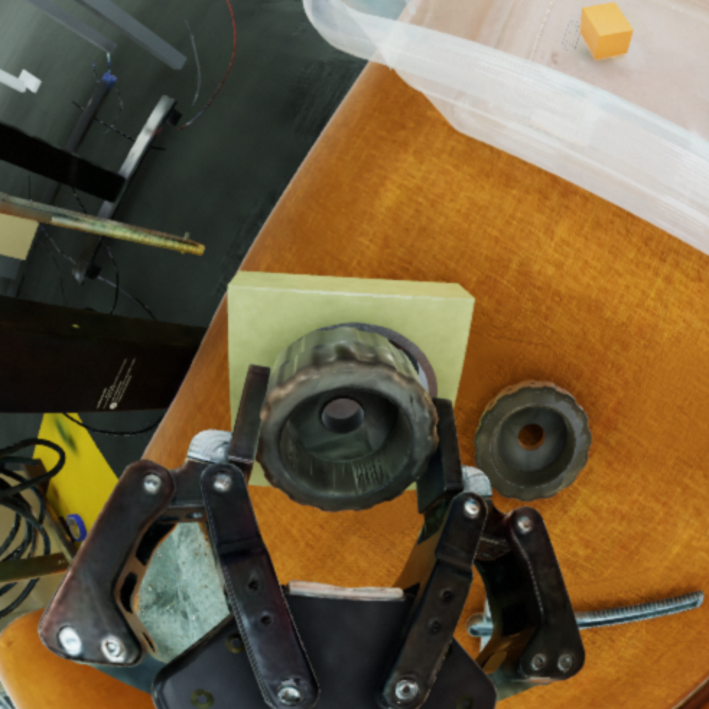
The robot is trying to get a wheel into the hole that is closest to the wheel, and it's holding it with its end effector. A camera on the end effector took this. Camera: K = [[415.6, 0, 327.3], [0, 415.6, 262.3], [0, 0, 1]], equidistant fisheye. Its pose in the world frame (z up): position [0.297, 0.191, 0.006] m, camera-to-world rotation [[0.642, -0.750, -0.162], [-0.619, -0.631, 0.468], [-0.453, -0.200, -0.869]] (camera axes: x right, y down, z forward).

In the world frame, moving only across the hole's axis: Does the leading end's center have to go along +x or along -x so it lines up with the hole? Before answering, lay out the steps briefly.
Move right ≈ 3.9 mm, along [0.72, -0.55, -0.42]
Move farther from the camera ≈ 8.8 mm, along [-0.70, -0.57, -0.43]
x: 3.9 × 0.72 + 8.8 × -0.7 = -3.4 mm
So: -x

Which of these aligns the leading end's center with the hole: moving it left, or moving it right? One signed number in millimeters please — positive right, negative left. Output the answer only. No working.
3.9

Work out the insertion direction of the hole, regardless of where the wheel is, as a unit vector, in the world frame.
[0.00, 0.60, -0.80]

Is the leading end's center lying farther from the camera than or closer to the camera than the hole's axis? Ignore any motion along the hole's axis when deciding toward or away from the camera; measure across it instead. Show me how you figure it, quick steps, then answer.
Leading end at x=341, y=402, hole at x=351, y=404
Gap along the axis ≈ 11.6 mm
Pushed straight in, it lands at x=339, y=386
Its miss has a component of 18.4 px closer to the camera
Scale that way ≈ 2.09 px/mm
Offset = 18.4 / 2.09 = 8.8 mm
So: closer

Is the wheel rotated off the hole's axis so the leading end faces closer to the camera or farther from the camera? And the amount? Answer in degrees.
farther, 4°
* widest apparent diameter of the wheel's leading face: 158 px
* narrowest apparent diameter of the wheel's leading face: 137 px
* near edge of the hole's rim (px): x=344, y=332
